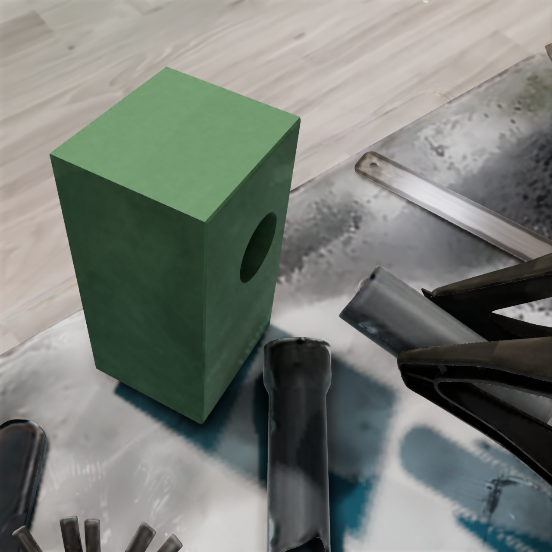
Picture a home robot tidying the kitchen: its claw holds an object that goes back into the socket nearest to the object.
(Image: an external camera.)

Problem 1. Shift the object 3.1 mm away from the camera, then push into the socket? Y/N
No. That move goes the wrong way. Tilt the object's rear end 12° up in the image and 7° toward the camera, pivoting on its leading end. Shift the object 3.1 mm toward the camera. Then guide it straight in.
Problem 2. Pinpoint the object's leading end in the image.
(357, 289)
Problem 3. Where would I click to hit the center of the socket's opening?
(258, 247)
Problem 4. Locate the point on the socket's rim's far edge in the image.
(268, 251)
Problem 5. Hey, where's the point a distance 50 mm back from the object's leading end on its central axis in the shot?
(484, 379)
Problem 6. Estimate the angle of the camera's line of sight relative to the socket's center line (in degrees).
74°
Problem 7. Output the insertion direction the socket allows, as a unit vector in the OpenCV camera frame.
[-0.89, -0.40, 0.24]
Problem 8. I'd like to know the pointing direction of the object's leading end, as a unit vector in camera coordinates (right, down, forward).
[-0.81, -0.58, 0.11]
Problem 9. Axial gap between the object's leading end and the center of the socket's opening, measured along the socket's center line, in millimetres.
36.1 mm
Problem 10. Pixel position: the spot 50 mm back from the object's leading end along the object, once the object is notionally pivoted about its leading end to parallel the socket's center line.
(503, 354)
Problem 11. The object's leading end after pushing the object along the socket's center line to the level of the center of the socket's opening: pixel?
(261, 247)
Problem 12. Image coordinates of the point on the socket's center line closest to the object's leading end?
(355, 290)
